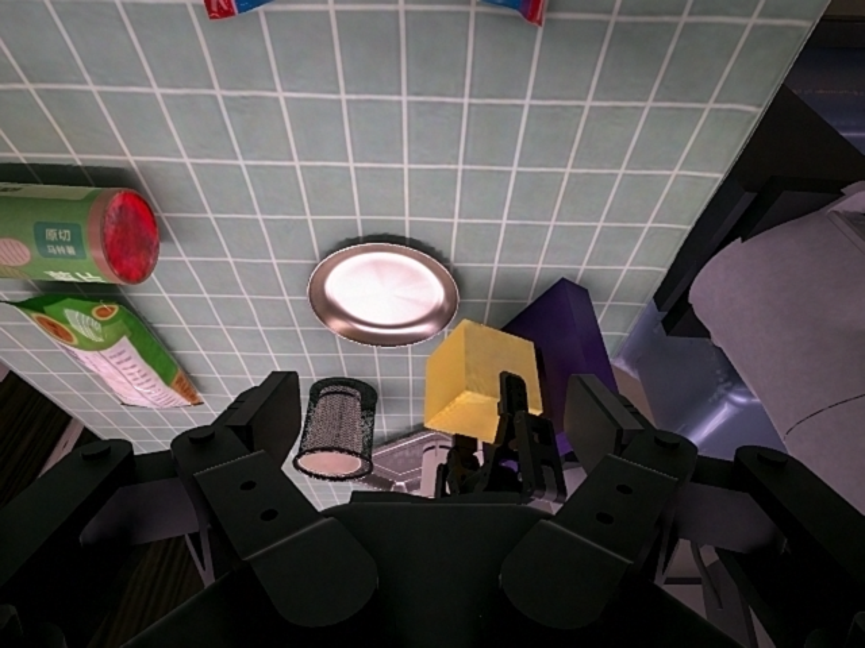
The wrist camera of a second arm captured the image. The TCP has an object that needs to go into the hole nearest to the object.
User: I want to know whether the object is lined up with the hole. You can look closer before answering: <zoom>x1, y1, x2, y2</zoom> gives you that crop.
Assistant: <zoom>420, 330, 590, 500</zoom>
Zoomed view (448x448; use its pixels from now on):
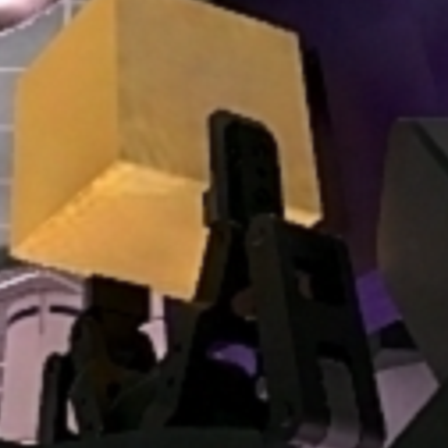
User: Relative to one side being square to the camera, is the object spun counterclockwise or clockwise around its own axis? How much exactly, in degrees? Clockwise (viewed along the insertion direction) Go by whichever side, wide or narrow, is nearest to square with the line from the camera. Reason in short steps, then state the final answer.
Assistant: Across its leading end, its midline runs from [234, 84] to [252, 263]
Square to the camera, that would run from [270, 72] to [215, 267]
So it's rolled about 35° counterclockwise
Answer: counterclockwise, 35 degrees
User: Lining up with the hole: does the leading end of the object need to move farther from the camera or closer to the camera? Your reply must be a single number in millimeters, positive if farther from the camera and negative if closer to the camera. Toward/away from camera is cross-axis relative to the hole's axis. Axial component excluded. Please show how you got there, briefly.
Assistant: Leading end at [243, 169], hole at [258, 179]
Gap along the axis ≈ 9.6 mm
Pushed straight in, it lands at [265, 176]
Its miss has a component of 5.1 px closer to the camera
Scale that way ≈ 1.84 px/mm
Offset = 5.1 / 1.84 = 2.8 mm
Answer: 2.8
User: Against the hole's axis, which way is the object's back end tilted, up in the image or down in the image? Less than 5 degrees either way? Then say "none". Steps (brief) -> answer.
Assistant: Leading end at [243, 169]
50 mm back along its center line: [115, 130]
If it were straight, that would be at [121, 127]
The difference has a component of 4.3 px down in the image
At about 3.13 px/mm, that's 4.3 / 3.13 = 1.4 mm
Its back end leans asin(1.4 / 50) = 2° that way, so its leading end points up in the image
Answer: none
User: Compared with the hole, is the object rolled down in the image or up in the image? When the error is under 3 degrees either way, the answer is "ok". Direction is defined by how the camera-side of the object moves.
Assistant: ok
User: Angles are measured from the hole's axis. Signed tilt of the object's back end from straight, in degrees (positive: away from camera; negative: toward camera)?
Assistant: +4°
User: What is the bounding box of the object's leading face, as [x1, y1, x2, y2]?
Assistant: [178, 33, 324, 302]
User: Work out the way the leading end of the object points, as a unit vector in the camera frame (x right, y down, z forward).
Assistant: [0.88, 0.31, 0.35]
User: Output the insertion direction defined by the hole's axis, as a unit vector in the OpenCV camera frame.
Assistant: [0.85, 0.33, 0.41]
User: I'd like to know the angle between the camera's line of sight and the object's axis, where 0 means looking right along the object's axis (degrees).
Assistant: 57 degrees
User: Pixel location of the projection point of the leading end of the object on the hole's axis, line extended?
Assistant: [236, 172]
